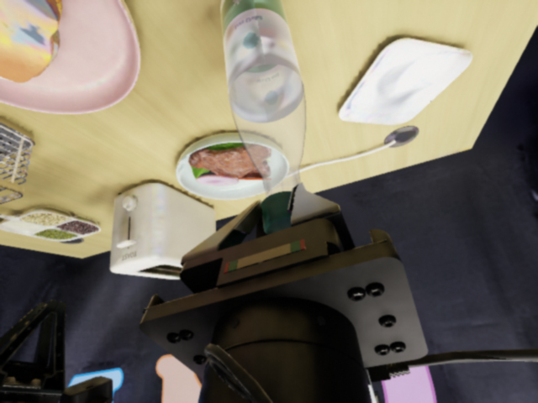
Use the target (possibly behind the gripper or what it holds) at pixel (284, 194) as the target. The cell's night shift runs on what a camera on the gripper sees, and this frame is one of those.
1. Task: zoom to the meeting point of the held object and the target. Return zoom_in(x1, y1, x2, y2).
zoom_in(230, 160, 330, 260)
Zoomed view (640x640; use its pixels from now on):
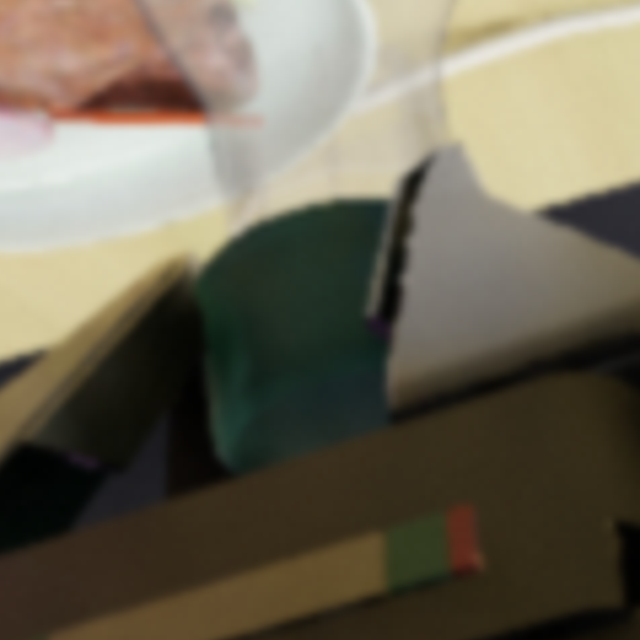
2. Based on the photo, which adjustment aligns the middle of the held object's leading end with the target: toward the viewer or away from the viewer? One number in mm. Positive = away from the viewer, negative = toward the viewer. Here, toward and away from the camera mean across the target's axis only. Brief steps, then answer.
Leading end at [341, 290], target at [343, 217]
Gap along the axis ≈ 8.4 mm
Pushed straight on, it lands at [329, 220]
Its miss has a component of 0.3 px away from the viewer
Scale that way ≈ 3.95 px/mm
Offset = 0.3 / 3.95 = 0.1 mm
So: -0.1
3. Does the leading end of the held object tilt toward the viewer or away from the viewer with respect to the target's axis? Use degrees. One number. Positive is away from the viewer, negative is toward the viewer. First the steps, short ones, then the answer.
If it were straight, the held object would be seen about 67° from end-on
It's seen about 56° from end-on
Its tail end leans 67 - 56 = 11° toward the viewer, so its leading end points away from the viewer
So: 11
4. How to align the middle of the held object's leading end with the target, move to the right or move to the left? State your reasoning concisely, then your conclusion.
Leading end at [341, 290], target at [343, 217]
Gap along the axis ≈ 8.4 mm
Pushed straight on, it lands at [329, 220]
Its miss has a component of 15.0 px to the left
Scale that way ≈ 9.24 px/mm
Offset = 15.0 / 9.24 = 1.6 mm
So: Right
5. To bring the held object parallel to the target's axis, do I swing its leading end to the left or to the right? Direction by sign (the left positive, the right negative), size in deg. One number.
0
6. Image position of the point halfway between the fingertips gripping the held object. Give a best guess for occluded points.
[342, 260]
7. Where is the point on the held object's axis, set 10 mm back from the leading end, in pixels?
[353, 369]
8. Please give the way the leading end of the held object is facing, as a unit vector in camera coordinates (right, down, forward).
[-0.10, -0.81, 0.58]
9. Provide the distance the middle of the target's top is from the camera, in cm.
19.0 cm
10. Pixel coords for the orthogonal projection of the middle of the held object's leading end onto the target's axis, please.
[356, 287]
